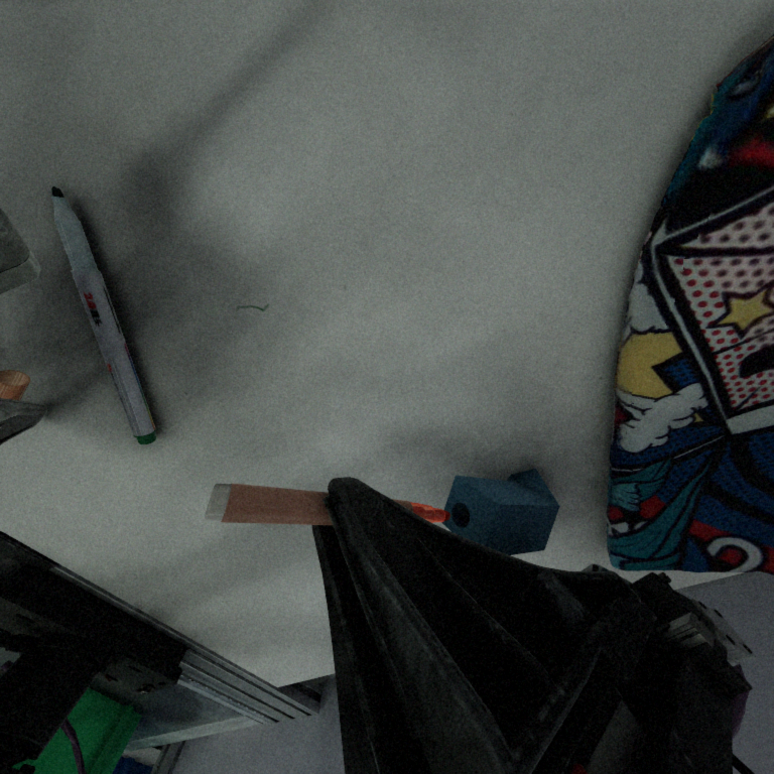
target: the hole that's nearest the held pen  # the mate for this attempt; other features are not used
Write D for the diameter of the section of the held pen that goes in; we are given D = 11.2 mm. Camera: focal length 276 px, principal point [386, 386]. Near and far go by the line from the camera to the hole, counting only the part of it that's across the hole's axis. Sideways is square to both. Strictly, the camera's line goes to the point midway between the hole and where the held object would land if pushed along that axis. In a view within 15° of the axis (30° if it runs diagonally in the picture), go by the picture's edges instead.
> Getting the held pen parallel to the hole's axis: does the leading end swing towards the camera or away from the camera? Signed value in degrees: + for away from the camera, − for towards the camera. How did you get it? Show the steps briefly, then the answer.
Leading end at [450, 515]
50 mm back along its center line: [360, 510]
If it were straight, that would be at [364, 516]
The difference has a component of 4.2 px away from the camera
At about 1.28 px/mm, that's 4.2 / 1.28 = 3.3 mm
Its tail end leans asin(3.3 / 50) = 4° that way, so its leading end points towards the camera
Final answer: 4
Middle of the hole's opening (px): [460, 515]
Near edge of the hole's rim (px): [469, 514]
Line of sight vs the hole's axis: 40°
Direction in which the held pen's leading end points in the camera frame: [0.85, 0.26, 0.46]
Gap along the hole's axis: 7.9 mm
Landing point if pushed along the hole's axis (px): [460, 515]
